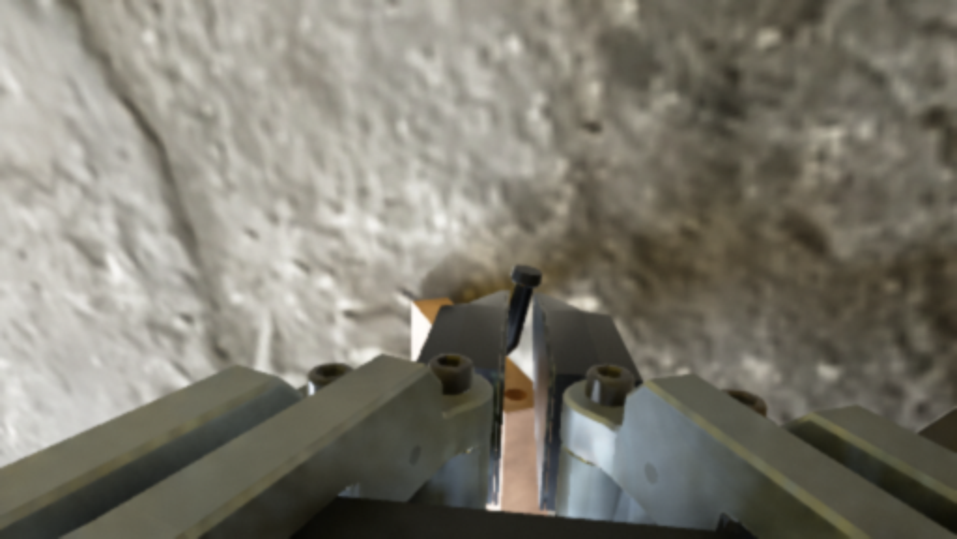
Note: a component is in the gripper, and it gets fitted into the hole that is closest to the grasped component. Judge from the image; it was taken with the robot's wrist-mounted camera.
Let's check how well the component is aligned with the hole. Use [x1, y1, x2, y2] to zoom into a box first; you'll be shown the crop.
[400, 210, 600, 410]
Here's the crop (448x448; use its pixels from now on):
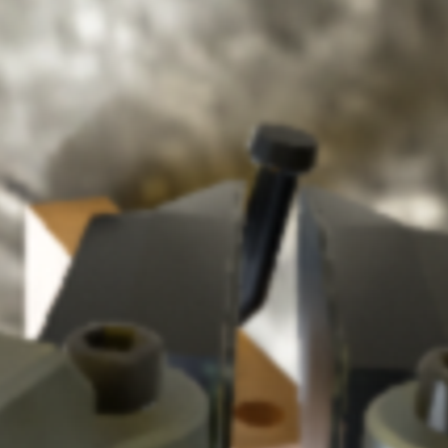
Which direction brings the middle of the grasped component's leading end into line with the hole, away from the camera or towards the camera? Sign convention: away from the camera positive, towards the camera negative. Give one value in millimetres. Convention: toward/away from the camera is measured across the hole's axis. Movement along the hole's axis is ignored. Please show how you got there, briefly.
Leading end at [238, 324], hole at [259, 413]
Gap along the axis ≈ 4.9 mm
Pushed straight in, it lands at [236, 365]
Its miss has a component of 46.6 px away from the camera
Scale that way ≈ 4.57 px/mm
Offset = 46.6 / 4.57 = 10.2 mm
Answer: -10.2
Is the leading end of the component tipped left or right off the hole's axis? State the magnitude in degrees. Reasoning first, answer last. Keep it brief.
Leading end at [238, 324]
20 mm back along its center line: [282, 153]
If it were straight, that would be at [246, 147]
The difference has a component of 36.7 px right
At about 9.71 px/mm, that's 36.7 / 9.71 = 3.8 mm
Its rear end leans asin(3.8 / 20) = 11° that way, so its leading end points left
Answer: Left, 11 deg
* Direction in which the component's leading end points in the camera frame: [-0.21, 0.93, 0.30]
